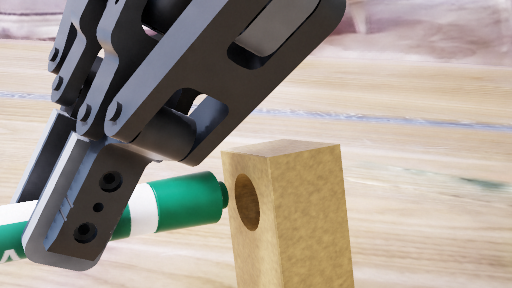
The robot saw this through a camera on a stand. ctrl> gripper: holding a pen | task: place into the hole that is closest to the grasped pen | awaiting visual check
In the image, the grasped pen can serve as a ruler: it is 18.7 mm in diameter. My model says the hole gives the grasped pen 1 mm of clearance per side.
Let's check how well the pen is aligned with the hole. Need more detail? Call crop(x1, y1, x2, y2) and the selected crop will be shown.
crop(110, 100, 290, 280)
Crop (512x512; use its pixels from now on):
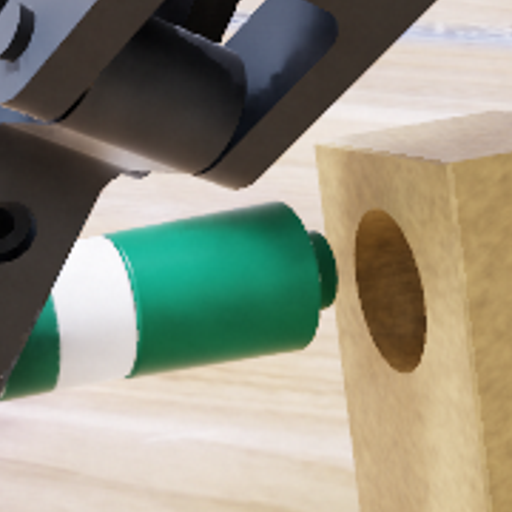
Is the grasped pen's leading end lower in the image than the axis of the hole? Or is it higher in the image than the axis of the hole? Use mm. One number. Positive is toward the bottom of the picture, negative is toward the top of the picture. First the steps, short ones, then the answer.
Leading end at (321, 269), hole at (388, 290)
Gap along the axis ≈ 6.7 mm
Pushed straight in, it lands at (370, 259)
Its miss has a component of 35.0 px toward the top of the picture
Scale that way ≈ 8.01 px/mm
Offset = 35.0 / 8.01 = 4.4 mm
=> -4.4
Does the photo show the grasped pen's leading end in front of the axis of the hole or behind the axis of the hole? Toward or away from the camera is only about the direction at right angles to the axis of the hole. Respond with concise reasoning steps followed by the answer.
Leading end at (321, 269), hole at (388, 290)
Gap along the axis ≈ 6.7 mm
Pushed straight in, it lands at (370, 259)
Its miss has a component of 11.7 px away from the viewer
Scale that way ≈ 3.05 px/mm
Offset = 11.7 / 3.05 = 3.8 mm
=> behind
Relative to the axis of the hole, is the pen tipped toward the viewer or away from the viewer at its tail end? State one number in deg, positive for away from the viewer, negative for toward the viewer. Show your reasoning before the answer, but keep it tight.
If it were straight, the pen would be seen about 70° from end-on
It's seen about 65° from end-on
Its tail end leans 70 - 65 = 5° toward the viewer, so its leading end points away from the viewer
=> -5
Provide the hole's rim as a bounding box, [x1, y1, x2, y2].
[354, 208, 426, 373]
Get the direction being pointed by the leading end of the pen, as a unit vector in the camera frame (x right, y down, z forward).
[0.86, -0.12, 0.49]
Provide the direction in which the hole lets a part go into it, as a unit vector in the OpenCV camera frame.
[0.90, -0.15, 0.42]
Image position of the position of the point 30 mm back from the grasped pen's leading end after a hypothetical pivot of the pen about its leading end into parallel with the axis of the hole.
(84, 318)
